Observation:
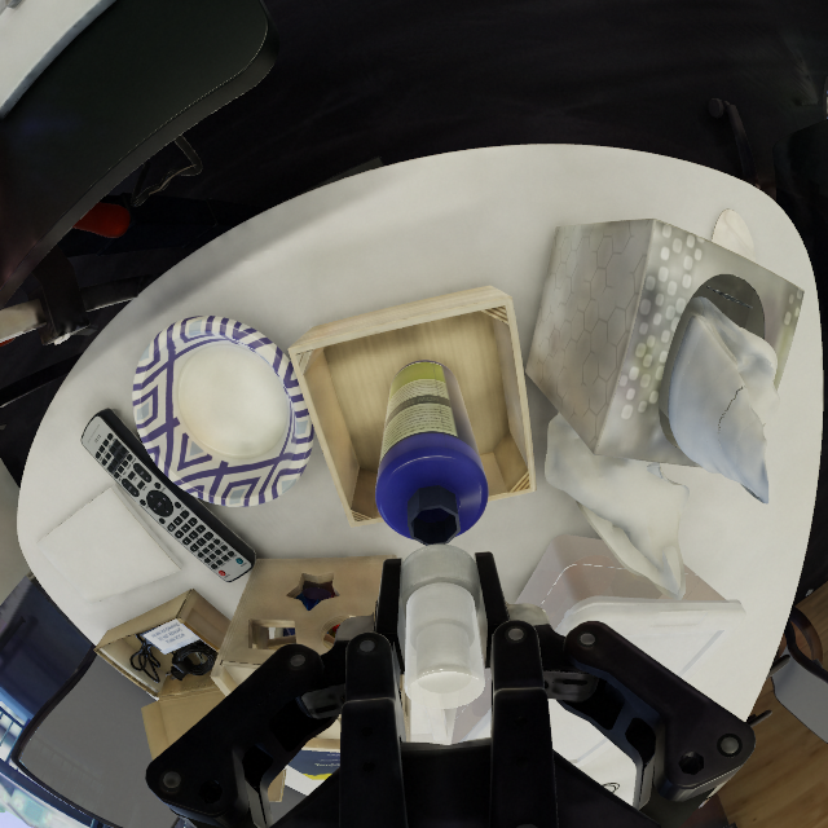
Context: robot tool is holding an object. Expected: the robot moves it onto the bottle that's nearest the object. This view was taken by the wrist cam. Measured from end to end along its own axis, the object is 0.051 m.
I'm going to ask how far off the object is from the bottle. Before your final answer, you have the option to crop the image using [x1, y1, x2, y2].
[310, 480, 580, 750]
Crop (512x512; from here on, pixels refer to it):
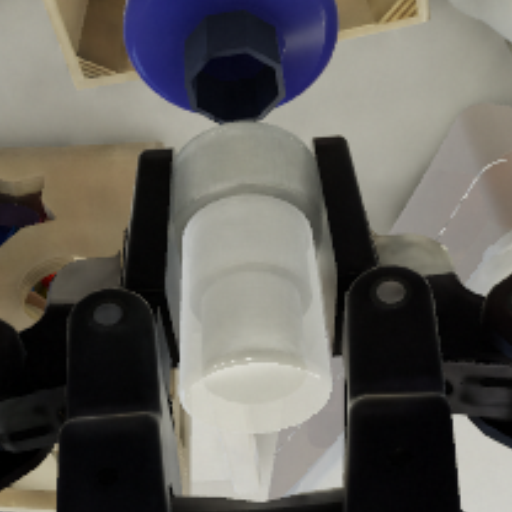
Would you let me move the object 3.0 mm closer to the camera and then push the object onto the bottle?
No. Swing the object's back end 4 degrees farther from the camera, pivoting on its leading end. Then make that move, and slide it straight on.
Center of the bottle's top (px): (235, 88)
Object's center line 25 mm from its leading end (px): (249, 272)
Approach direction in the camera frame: [0.00, -0.39, 0.92]
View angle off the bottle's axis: 39 degrees
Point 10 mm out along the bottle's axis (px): (237, 118)
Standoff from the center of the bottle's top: 24.3 mm
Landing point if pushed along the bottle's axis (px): (238, 98)
